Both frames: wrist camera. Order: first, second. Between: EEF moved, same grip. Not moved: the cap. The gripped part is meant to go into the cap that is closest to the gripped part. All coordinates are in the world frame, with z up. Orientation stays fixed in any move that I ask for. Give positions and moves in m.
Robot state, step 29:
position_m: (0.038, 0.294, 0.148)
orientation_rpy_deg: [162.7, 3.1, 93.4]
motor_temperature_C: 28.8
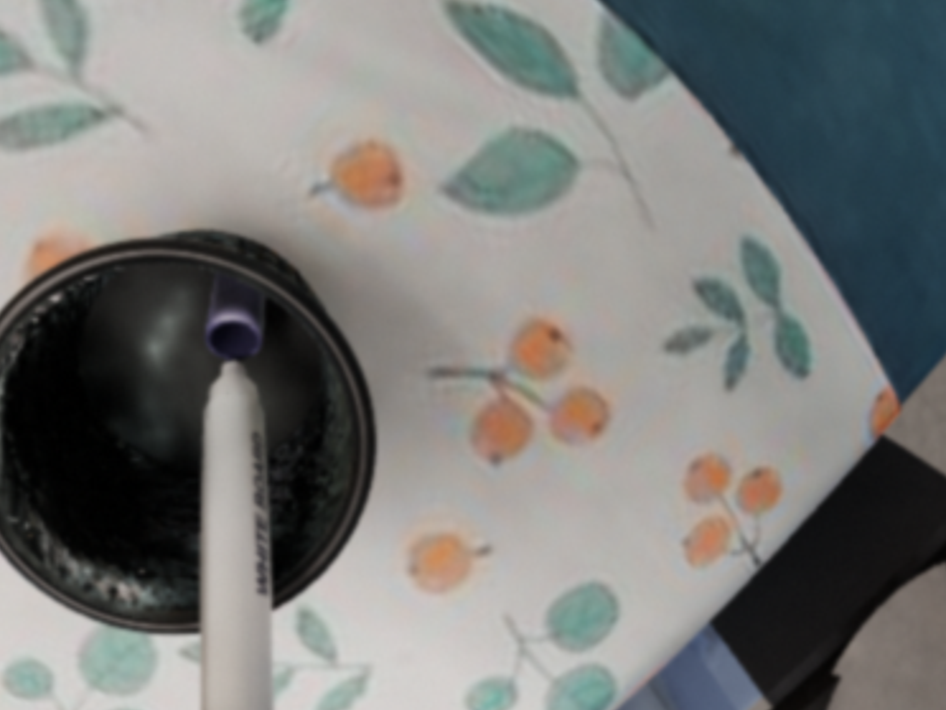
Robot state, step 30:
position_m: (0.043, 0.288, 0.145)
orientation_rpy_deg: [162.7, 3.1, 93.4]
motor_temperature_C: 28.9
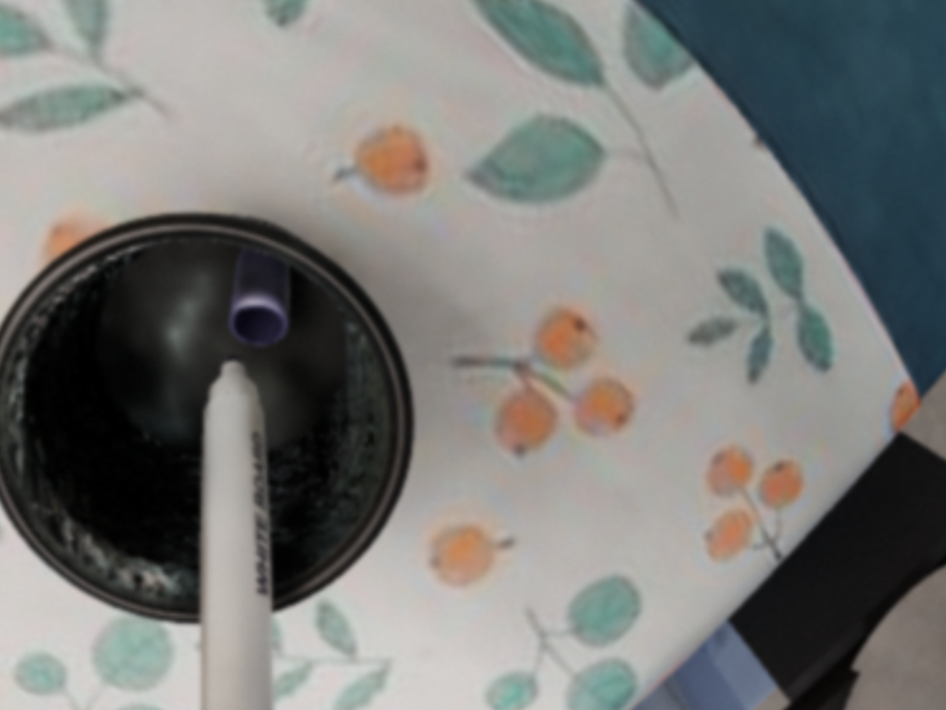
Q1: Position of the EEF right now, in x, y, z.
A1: (0.043, 0.288, 0.145)
